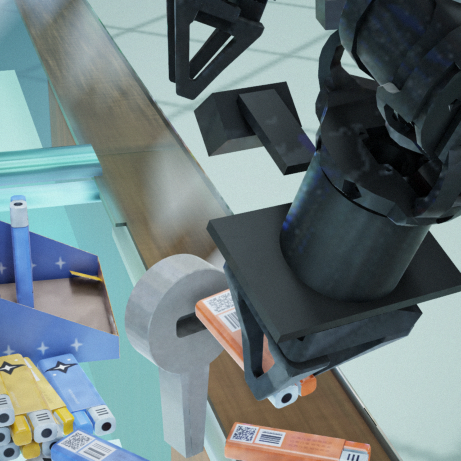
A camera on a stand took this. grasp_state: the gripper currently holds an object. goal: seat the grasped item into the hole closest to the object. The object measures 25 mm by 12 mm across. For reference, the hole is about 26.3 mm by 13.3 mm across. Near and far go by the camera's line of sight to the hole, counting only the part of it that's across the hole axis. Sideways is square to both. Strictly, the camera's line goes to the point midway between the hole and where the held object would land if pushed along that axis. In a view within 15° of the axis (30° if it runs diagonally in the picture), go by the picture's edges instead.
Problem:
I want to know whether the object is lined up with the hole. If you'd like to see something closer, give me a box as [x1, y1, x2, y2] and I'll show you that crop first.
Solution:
[140, 210, 310, 380]
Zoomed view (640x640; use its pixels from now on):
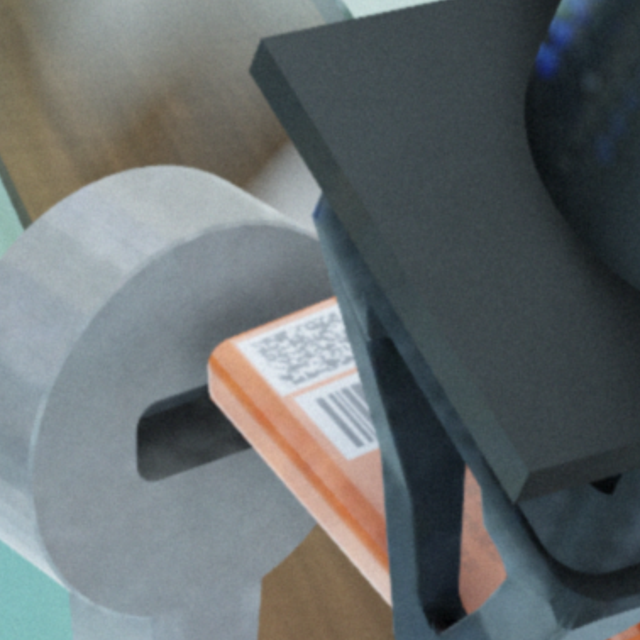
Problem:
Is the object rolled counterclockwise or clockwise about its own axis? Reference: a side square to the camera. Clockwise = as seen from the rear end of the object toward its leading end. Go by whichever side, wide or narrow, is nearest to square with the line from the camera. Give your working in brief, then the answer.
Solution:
Across its leading end, its midline runs from (206, 377) to (357, 317)
Square to the camera, that would run from (217, 405) to (347, 289)
So it's rolled about 29° clockwise
Answer: Clockwise
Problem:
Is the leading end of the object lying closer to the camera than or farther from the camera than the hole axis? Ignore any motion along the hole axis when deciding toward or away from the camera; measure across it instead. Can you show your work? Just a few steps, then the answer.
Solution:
Leading end at (282, 347), hole at (209, 423)
Gap along the axis ≈ 13.7 mm
Pushed straight in, it lands at (226, 311)
Its miss has a component of 46.5 px closer to the camera
Scale that way ≈ 4.87 px/mm
Offset = 46.5 / 4.87 = 9.5 mm
Answer: Closer
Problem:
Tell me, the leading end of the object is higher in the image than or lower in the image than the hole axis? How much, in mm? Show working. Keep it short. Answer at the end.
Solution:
Leading end at (282, 347), hole at (209, 423)
Gap along the axis ≈ 13.7 mm
Pushed straight in, it lands at (226, 311)
Its miss has a component of 102.5 px up in the image
Scale that way ≈ 6.82 px/mm
Offset = 102.5 / 6.82 = 15.0 mm
Answer: Higher, 15.0 mm
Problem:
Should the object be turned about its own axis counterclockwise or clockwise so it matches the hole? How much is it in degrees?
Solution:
Clockwise, 9°
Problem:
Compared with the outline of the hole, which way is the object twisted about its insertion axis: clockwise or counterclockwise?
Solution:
It's twisted counterclockwise.
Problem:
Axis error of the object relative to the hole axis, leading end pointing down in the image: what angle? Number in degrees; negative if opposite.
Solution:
-11
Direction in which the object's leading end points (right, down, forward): [-0.50, -0.50, 0.70]
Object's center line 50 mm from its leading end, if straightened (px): (502, 486)
